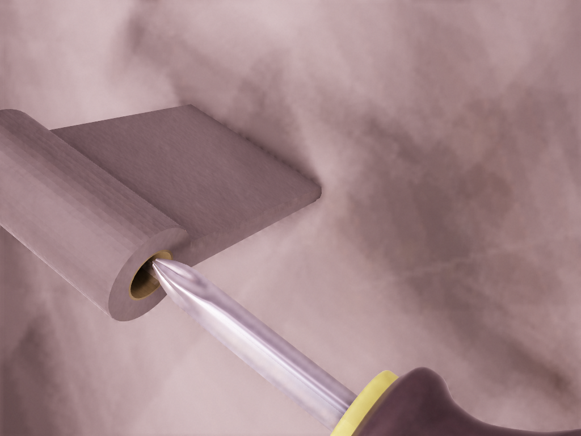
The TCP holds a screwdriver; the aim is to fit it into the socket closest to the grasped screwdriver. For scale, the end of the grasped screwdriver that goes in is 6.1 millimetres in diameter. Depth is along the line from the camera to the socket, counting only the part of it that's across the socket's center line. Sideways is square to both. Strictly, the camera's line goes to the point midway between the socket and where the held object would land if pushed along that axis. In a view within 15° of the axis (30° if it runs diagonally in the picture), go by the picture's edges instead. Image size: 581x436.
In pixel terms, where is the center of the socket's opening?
(151, 275)
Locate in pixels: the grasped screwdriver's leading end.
(154, 261)
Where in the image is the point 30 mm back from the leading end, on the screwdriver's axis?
(301, 379)
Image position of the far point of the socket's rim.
(161, 282)
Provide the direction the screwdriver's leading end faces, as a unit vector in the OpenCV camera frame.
[-0.76, -0.53, 0.37]
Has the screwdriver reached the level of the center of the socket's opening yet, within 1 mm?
yes
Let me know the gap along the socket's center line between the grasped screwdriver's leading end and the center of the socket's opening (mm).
0.2 mm
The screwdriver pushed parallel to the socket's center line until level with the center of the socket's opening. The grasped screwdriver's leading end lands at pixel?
(154, 261)
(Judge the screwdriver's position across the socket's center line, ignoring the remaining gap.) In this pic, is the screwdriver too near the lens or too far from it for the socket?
Too near
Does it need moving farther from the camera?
Yes.
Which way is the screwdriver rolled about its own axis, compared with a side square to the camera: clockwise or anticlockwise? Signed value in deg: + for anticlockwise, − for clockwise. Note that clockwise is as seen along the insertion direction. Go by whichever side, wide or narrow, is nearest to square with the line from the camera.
-30
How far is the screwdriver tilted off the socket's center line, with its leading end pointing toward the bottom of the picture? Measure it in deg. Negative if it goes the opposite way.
-1
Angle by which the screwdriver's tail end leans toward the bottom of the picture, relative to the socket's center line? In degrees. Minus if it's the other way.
1
